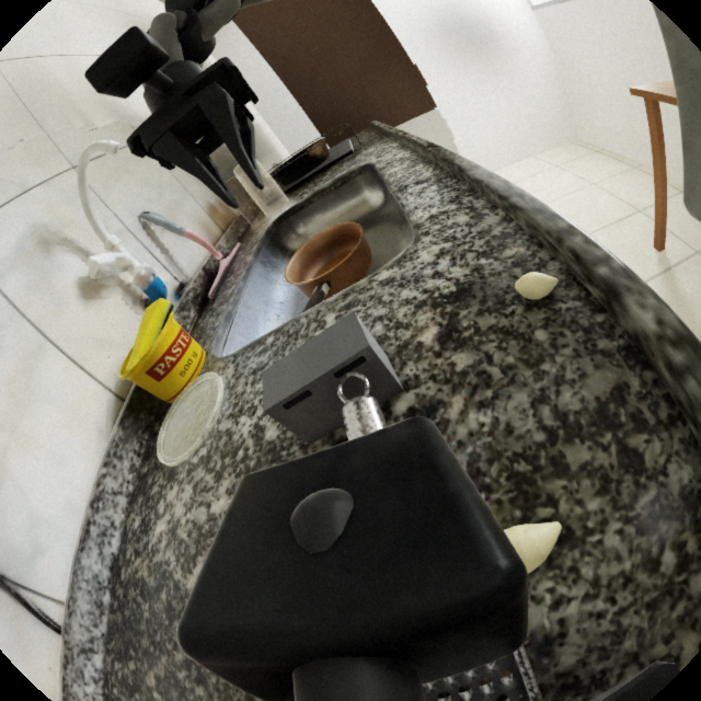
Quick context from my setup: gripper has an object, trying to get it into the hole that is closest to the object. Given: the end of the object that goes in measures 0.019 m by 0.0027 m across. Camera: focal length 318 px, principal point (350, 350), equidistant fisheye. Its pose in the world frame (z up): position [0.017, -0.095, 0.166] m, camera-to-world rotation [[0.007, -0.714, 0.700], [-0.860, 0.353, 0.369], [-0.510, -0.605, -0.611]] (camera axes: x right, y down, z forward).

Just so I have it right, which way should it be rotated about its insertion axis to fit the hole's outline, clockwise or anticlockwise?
Anticlockwise
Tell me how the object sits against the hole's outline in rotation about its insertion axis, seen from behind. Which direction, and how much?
Clockwise, 13 degrees
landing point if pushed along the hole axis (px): (347, 371)
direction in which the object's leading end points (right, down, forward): [-0.23, -0.67, 0.71]
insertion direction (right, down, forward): [-0.22, -0.59, 0.77]
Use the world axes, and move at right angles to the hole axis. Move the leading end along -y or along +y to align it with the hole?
-y
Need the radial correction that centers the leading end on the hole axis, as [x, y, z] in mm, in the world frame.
[0.7, -2.4, 1.6]
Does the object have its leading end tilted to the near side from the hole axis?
yes
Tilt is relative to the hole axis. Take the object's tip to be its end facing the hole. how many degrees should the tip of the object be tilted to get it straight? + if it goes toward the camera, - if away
-6°
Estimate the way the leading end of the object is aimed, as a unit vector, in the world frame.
[0.97, 0.22, 0.09]
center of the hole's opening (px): (350, 367)
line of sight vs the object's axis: 49°
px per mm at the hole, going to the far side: 1.2
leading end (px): (348, 372)
